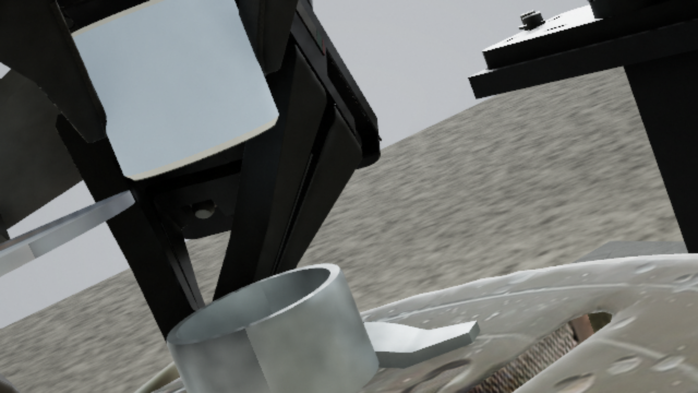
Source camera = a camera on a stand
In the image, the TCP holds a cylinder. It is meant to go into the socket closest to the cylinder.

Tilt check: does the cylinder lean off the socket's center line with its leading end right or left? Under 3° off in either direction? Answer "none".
none
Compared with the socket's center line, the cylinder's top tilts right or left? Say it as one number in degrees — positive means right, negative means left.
0
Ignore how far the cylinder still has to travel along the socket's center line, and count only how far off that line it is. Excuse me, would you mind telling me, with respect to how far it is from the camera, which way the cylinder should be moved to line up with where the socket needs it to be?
Nearer the camera
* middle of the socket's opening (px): (253, 302)
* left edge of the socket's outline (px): (175, 335)
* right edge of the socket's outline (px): (330, 270)
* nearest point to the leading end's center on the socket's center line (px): (193, 157)
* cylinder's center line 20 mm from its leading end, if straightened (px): (167, 61)
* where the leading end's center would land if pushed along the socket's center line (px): (264, 295)
